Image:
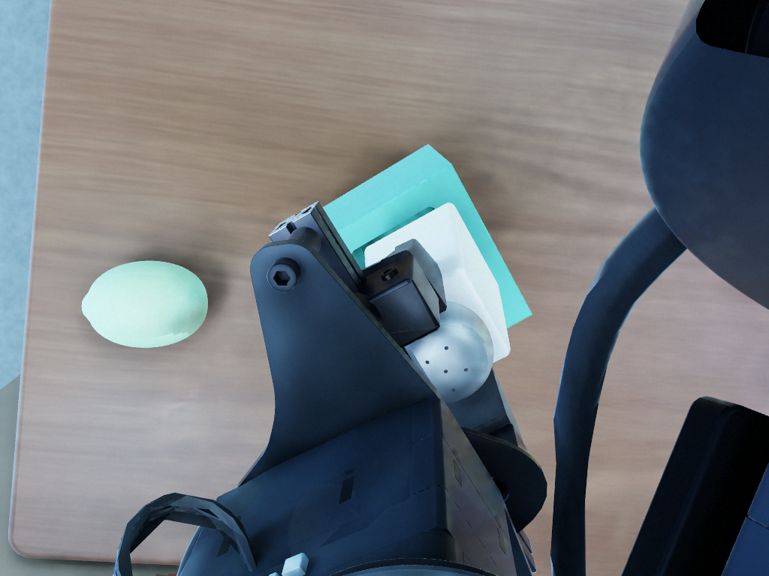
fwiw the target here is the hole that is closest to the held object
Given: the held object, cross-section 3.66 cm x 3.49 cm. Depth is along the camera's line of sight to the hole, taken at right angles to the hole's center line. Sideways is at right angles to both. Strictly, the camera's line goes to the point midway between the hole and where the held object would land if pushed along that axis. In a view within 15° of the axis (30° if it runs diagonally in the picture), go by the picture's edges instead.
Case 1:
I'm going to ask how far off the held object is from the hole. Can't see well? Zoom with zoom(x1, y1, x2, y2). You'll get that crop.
zoom(270, 120, 560, 410)
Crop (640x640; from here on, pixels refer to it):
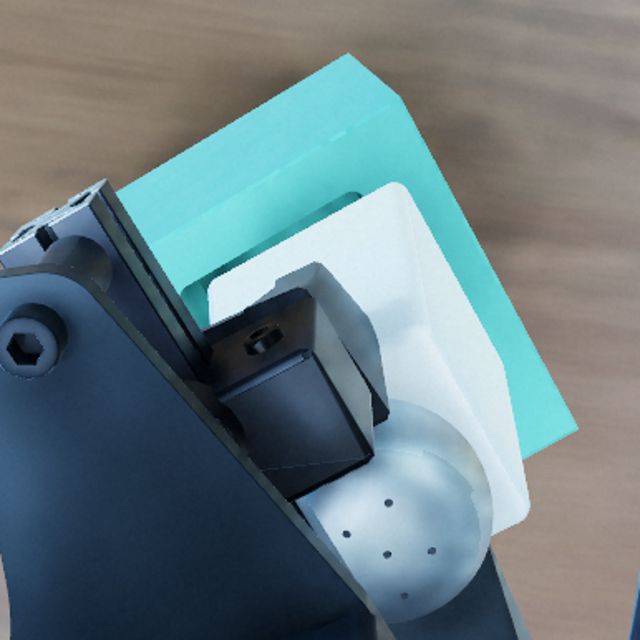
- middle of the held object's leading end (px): (356, 326)
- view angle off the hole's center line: 20.0°
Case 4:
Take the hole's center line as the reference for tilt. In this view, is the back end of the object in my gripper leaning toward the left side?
Yes
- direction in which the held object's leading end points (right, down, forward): [0.03, -0.36, 0.93]
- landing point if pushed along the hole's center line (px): (340, 294)
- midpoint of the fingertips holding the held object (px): (344, 454)
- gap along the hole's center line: 17.8 mm
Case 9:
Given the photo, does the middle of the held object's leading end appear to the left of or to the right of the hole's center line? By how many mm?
5.9 mm right
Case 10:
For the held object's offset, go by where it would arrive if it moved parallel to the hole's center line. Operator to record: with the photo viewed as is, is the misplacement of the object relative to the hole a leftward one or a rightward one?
Rightward
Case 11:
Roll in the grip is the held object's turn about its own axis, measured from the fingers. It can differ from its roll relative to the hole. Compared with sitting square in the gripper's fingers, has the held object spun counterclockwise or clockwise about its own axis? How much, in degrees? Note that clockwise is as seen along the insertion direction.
0.0°
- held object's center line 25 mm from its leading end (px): (363, 385)
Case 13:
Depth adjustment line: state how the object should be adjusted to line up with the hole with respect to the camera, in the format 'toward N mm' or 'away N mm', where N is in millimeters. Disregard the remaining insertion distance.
away 4.5 mm
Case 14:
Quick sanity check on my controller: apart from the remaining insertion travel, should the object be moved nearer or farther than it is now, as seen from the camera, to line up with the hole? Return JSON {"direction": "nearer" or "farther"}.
{"direction": "farther"}
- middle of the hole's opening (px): (319, 329)
